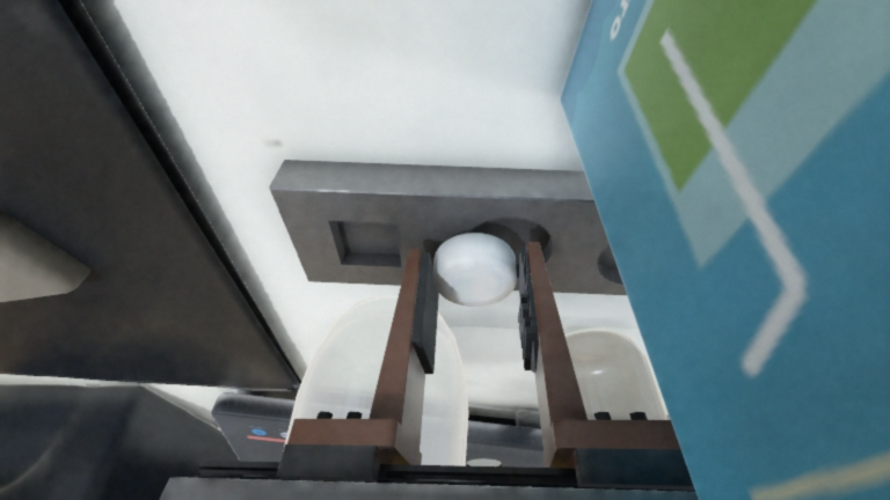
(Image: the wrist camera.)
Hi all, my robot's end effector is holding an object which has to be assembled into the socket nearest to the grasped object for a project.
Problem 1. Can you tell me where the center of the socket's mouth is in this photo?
(505, 251)

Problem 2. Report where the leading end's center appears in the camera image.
(474, 260)

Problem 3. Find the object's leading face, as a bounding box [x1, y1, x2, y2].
[434, 231, 515, 284]

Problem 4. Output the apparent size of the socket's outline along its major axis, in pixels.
94

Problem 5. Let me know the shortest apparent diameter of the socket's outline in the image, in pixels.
61

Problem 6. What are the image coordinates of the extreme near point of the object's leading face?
(471, 232)

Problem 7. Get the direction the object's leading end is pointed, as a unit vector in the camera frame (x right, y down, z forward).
[0.05, -0.74, 0.67]

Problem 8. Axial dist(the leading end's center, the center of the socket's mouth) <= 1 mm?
no

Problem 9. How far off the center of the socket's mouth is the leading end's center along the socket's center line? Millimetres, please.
5.0 mm

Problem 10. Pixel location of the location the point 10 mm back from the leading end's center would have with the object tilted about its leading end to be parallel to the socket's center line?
(474, 280)

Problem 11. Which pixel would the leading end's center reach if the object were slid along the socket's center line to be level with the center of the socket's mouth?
(474, 251)
